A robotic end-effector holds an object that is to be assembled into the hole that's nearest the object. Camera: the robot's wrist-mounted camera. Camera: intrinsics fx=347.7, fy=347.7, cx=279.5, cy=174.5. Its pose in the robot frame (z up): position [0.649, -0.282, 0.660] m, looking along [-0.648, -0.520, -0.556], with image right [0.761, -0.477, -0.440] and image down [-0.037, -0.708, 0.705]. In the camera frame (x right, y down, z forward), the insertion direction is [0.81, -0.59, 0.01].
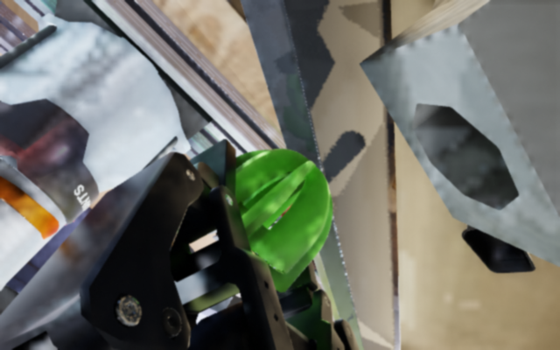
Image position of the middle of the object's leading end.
(314, 167)
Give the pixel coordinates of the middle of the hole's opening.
(457, 156)
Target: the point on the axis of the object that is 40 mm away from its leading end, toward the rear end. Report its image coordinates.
(253, 226)
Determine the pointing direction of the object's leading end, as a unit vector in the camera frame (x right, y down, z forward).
[0.71, -0.67, 0.22]
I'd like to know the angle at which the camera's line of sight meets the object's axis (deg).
72 degrees
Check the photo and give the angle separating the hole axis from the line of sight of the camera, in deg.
66 degrees
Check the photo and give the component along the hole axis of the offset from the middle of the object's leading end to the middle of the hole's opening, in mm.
54.4 mm
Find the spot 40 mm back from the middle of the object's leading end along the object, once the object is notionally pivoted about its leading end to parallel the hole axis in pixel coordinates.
(246, 217)
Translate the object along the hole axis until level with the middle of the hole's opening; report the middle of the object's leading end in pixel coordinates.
(406, 99)
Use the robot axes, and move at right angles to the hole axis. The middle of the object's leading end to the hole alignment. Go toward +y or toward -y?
-y
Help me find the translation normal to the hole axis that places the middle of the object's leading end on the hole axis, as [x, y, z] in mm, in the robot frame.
[19.9, -24.7, 15.2]
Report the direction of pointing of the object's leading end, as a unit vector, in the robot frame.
[0.42, 0.02, -0.91]
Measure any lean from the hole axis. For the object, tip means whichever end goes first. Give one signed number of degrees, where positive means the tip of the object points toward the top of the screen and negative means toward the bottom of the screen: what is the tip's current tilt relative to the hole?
9
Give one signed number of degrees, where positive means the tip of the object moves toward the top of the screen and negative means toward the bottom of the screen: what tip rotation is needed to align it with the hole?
-9
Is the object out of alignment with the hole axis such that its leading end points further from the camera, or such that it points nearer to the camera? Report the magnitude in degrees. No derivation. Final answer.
Further, 11 degrees
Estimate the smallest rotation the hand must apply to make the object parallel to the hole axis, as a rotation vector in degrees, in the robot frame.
[0, -14, 0]
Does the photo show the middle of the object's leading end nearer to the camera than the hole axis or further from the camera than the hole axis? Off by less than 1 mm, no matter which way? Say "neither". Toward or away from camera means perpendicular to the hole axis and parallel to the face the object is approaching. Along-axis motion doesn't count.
Further
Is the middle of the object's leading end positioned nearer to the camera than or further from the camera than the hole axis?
Further
